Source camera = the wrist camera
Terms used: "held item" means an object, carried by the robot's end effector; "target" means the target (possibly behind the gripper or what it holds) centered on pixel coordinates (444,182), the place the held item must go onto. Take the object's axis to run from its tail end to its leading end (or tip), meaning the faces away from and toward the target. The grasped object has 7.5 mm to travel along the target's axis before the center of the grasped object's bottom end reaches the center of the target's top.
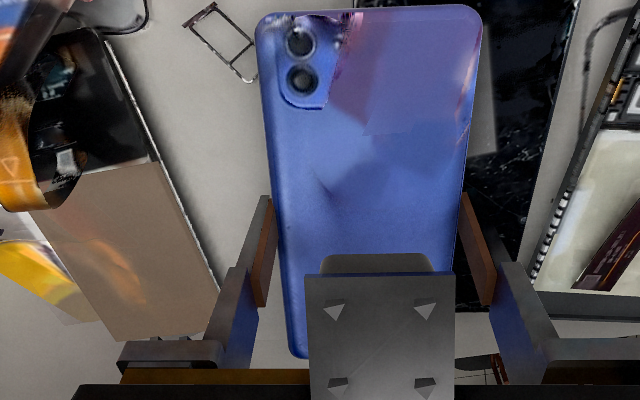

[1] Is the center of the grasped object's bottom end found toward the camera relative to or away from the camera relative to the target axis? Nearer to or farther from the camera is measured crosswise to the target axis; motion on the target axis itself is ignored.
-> Away
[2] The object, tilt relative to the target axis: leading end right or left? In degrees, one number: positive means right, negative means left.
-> -1
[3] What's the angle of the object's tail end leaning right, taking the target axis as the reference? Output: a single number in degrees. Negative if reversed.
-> 1
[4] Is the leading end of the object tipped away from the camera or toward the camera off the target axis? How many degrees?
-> 4° away
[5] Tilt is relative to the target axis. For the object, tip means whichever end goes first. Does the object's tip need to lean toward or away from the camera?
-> It needs to lean toward the camera.
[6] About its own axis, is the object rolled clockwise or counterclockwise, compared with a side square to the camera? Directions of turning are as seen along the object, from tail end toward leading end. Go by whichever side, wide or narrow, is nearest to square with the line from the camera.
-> Clockwise
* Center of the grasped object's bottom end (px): [364, 213]
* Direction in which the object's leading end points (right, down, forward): [0.04, -0.50, 0.87]
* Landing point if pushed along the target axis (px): [363, 203]
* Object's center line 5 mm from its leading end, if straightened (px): [365, 220]
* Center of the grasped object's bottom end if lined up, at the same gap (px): [448, 191]
